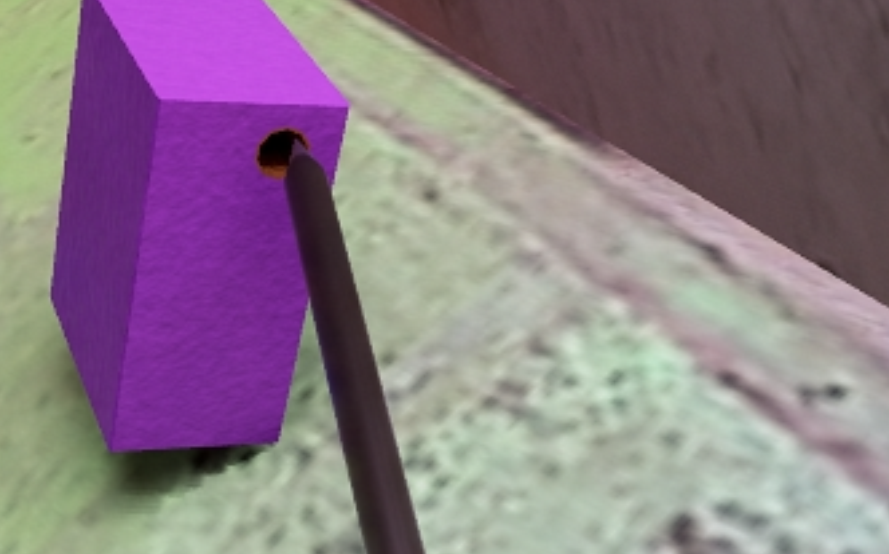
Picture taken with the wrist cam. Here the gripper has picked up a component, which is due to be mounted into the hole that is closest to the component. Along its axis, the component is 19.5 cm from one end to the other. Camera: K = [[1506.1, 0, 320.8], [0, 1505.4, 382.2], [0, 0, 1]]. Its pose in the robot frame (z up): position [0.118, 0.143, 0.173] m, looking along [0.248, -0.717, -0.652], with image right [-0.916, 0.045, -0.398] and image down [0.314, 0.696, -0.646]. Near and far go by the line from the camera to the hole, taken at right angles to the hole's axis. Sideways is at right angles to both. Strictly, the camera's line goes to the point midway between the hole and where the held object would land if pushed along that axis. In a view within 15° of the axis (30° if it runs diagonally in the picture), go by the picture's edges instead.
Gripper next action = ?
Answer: Swing the component's back end 13° right, pivoting on its leading end. Move the component 2.7 mm left and 3.3 mm away from the camera. Then slide it straight in.
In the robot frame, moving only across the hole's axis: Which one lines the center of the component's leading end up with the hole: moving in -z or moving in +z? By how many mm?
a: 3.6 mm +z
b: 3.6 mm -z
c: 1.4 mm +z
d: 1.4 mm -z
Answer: b
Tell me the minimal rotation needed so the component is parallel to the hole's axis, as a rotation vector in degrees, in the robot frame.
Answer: [2, 1, 13]
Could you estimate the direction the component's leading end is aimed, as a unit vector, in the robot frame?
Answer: [0.10, -0.99, 0.04]
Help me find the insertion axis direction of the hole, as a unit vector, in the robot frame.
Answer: [0.32, -0.95, 0.00]
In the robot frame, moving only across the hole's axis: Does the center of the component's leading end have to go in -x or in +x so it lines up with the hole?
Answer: +x
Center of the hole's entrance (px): [282, 153]
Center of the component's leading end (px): [295, 137]
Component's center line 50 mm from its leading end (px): [355, 389]
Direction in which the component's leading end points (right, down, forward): [-0.15, -0.69, 0.71]
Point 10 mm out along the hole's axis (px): [305, 186]
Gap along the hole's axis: 3.7 mm
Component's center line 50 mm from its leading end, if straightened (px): [438, 331]
